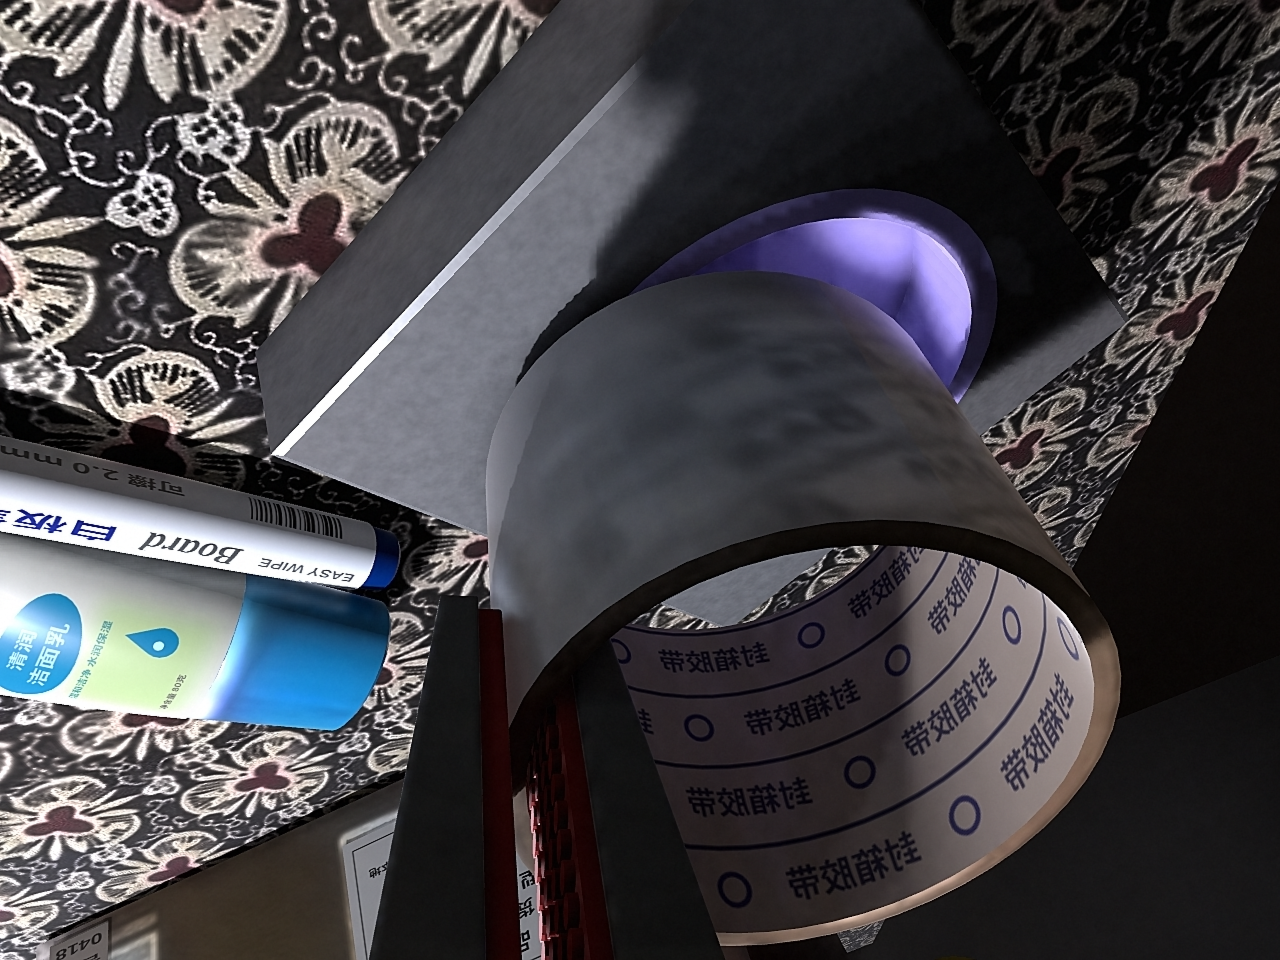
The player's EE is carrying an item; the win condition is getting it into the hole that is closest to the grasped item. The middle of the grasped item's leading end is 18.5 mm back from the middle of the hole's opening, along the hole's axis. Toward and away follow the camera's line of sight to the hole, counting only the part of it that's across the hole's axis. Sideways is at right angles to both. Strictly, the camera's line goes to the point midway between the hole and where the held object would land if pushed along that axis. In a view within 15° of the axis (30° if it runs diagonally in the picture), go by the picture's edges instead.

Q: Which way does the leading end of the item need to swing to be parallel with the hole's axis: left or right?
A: Left
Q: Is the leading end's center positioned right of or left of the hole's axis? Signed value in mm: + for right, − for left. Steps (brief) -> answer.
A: Leading end at [718, 478], hole at [780, 399]
Gap along the axis ≈ 18.5 mm
Pushed straight in, it lands at [680, 406]
Its miss has a component of 90.6 px left
Scale that way ≈ 5.38 px/mm
Offset = 90.6 / 5.38 = 16.8 mm
Answer: -16.8
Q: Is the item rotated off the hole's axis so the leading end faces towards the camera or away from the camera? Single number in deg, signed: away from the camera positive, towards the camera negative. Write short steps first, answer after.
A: If it were straight, the item would be seen about 54° from end-on
It's seen about 39° from end-on
Its back end leans 54 - 39 = 15° towards the camera, so its leading end points away from the camera
Answer: +15
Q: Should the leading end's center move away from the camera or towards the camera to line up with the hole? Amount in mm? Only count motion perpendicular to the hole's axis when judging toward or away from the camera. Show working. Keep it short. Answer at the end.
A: Leading end at [718, 478], hole at [780, 399]
Gap along the axis ≈ 18.5 mm
Pushed straight in, it lands at [680, 406]
Its miss has a component of 43.9 px towards the camera
Scale that way ≈ 3.4 px/mm
Offset = 43.9 / 3.4 = 12.9 mm
Answer: 12.9 mm away
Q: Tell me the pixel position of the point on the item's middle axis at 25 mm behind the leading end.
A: [749, 576]
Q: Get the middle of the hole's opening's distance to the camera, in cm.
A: 19.9 cm
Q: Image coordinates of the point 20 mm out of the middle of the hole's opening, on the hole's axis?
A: [826, 474]
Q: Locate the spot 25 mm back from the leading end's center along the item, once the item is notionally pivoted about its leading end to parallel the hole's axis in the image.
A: [778, 592]
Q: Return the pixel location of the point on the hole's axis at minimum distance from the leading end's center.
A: [823, 468]
